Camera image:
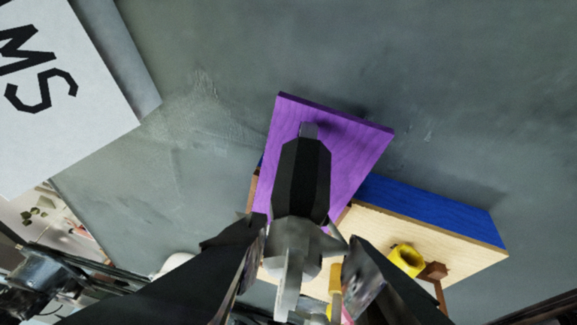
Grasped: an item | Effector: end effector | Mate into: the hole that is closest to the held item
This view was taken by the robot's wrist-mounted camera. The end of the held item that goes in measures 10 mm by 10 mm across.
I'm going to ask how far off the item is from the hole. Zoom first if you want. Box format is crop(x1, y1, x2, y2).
crop(250, 90, 350, 190)
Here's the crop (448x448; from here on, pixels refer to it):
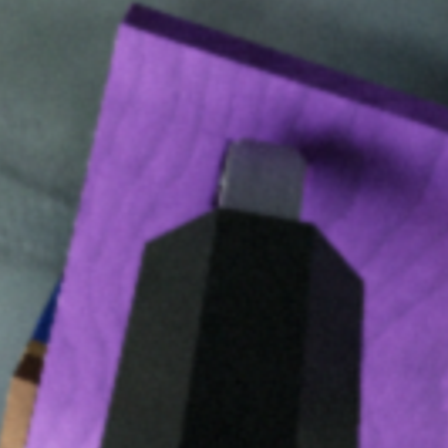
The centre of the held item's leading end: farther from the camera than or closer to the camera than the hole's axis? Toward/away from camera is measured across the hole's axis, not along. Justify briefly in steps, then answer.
Leading end at [264, 161], hole at [258, 189]
Gap along the axis ≈ 3.9 mm
Pushed straight in, it lands at [268, 146]
Its miss has a component of 44.1 px closer to the camera
Scale that way ≈ 5.99 px/mm
Offset = 44.1 / 5.99 = 7.4 mm
Answer: Closer
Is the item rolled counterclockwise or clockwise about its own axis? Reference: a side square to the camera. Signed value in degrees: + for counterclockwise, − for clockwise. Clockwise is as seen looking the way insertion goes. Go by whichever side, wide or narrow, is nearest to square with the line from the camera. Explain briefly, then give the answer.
Across its leading end, its midline runs from [234, 156] to [293, 166]
Square to the camera, that would run from [234, 157] to [294, 164]
So it's rolled about 4° clockwise
Answer: -4
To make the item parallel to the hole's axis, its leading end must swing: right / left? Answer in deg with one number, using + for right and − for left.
6
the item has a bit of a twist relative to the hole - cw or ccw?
ccw
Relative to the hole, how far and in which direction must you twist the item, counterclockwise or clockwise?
Twist it 6° clockwise.
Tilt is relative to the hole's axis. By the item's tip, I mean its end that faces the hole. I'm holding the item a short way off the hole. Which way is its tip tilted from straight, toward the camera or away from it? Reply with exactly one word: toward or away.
toward
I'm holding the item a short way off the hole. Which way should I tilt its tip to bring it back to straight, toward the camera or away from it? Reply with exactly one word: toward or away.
away
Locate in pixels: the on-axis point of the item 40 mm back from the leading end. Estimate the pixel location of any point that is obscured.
[234, 395]
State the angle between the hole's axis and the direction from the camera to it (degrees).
35°
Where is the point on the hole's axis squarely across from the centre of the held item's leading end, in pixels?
[253, 204]
